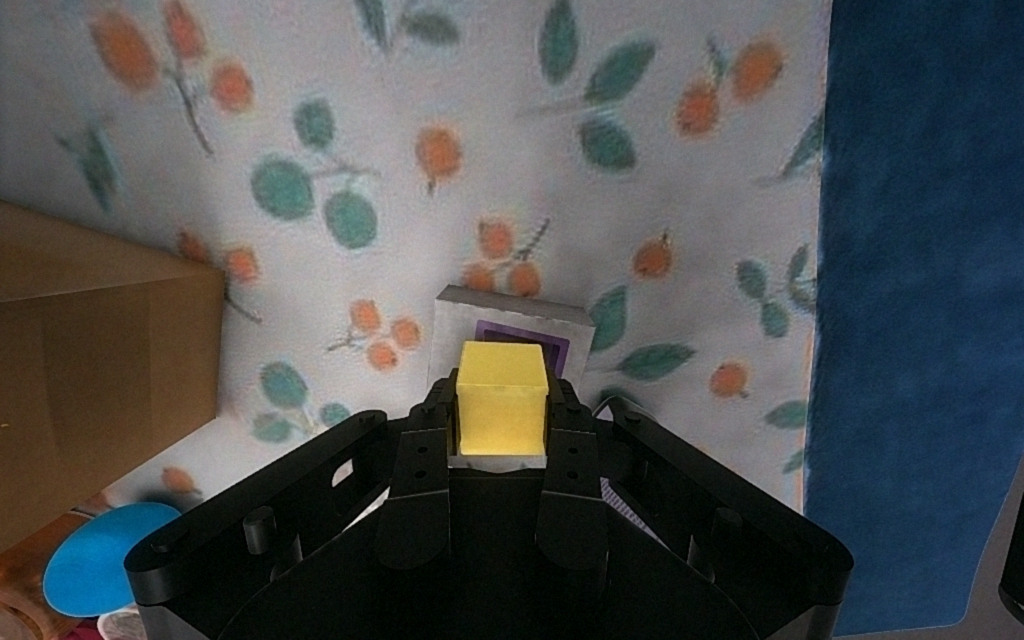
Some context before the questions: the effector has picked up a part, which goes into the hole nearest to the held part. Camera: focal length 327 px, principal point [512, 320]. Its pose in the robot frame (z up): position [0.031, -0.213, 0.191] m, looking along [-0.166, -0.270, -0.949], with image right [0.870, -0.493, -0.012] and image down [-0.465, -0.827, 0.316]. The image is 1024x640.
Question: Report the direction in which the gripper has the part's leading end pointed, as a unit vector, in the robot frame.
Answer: [0.04, 0.10, -0.99]
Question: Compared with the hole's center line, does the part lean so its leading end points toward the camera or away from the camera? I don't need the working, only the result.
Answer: toward
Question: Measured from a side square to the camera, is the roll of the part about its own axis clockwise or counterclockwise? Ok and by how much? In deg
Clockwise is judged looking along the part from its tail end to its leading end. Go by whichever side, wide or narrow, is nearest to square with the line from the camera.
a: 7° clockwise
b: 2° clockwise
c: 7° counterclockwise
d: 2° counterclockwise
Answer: d
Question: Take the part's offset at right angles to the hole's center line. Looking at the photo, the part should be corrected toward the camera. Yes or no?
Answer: No
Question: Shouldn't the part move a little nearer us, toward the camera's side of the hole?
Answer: No
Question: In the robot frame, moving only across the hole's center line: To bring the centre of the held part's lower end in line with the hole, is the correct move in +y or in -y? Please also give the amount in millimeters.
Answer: 7.6 mm -y
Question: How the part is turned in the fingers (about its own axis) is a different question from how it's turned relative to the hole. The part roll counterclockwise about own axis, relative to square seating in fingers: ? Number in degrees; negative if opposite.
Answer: 1
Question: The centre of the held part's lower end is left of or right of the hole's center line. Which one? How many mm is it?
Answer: 6.5 mm left
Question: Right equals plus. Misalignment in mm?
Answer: -6.5 mm
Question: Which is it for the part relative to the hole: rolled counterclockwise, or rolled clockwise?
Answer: counterclockwise
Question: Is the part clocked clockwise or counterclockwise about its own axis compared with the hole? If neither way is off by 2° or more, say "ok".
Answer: counterclockwise
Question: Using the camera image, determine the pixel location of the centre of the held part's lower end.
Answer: [503, 374]
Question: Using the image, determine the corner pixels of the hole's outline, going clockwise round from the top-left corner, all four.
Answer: [484, 329], [561, 342], [545, 411], [473, 399]
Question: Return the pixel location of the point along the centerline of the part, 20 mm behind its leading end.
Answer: [502, 400]
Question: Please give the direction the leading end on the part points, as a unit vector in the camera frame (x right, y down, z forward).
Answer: [-0.01, -0.42, 0.91]
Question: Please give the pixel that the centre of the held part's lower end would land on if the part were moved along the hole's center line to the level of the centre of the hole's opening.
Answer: [504, 363]
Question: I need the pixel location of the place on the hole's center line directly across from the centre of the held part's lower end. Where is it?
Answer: [516, 383]
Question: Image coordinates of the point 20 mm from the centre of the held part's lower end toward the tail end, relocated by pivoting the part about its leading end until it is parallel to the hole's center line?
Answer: [501, 396]
